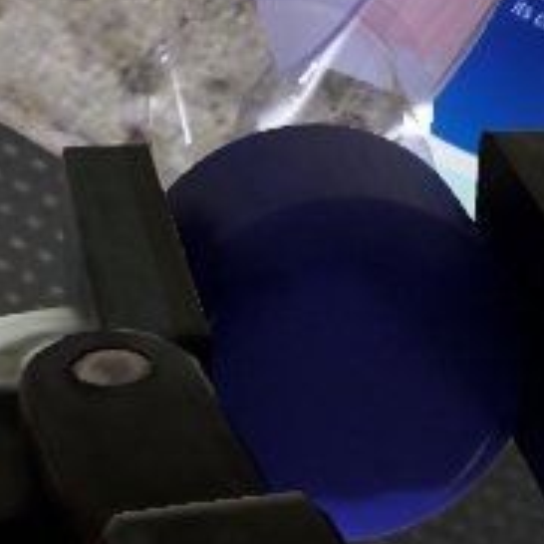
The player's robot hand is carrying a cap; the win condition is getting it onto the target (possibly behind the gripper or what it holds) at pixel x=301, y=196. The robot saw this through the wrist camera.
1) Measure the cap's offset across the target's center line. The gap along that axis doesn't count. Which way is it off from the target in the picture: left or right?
Left

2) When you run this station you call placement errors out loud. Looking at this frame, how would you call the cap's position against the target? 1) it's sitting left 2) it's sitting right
1

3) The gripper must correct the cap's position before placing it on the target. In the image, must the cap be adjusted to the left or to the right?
To the right

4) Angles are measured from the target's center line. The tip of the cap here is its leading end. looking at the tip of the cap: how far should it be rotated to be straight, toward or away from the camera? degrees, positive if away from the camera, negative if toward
-12.3°

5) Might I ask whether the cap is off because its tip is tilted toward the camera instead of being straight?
No

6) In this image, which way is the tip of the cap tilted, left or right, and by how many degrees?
Left, 3.6 degrees

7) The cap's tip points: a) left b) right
a
